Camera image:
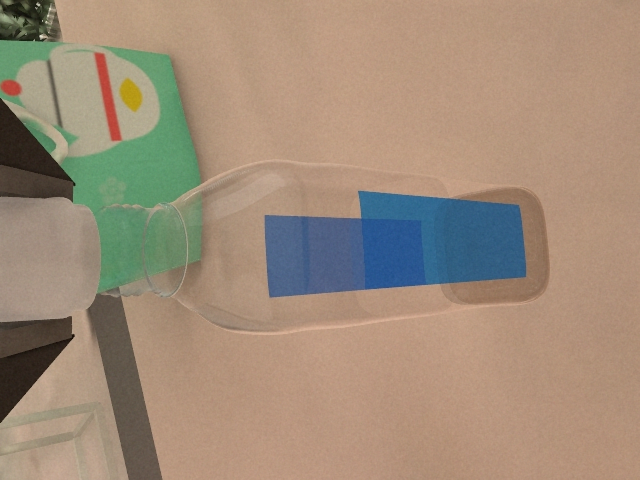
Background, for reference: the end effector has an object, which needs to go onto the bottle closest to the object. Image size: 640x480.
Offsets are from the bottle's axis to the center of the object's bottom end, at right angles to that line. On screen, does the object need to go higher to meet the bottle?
Yes
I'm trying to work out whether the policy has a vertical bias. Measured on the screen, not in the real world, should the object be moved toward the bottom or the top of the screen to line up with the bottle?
Top
